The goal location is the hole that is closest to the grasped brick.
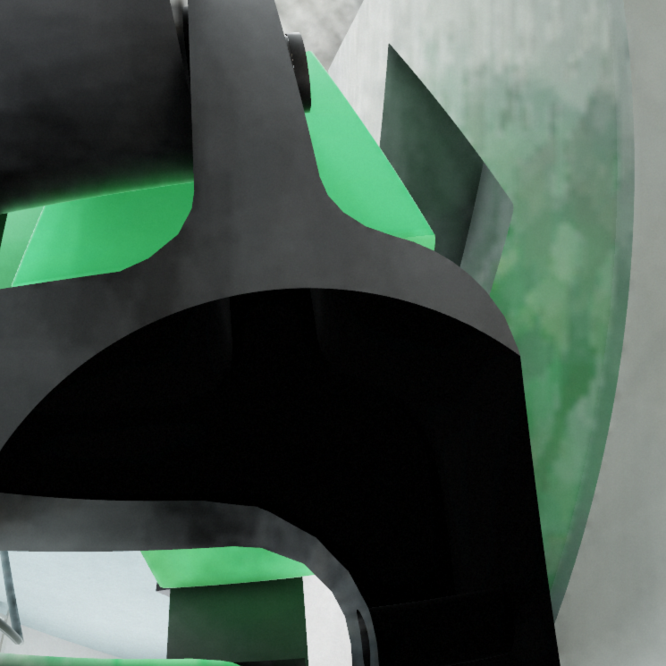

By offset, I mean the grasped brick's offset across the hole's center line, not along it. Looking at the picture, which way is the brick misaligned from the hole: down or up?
Down
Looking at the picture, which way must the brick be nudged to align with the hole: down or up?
Up
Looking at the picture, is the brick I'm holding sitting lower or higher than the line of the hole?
lower
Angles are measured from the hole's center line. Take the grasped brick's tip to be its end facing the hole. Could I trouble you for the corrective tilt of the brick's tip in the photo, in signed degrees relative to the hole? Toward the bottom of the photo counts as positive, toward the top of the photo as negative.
+8°
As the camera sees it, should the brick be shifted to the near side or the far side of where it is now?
the far side
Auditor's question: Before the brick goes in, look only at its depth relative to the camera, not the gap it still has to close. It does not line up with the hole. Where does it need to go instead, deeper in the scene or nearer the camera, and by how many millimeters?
Deeper in the scene, 5.2 mm
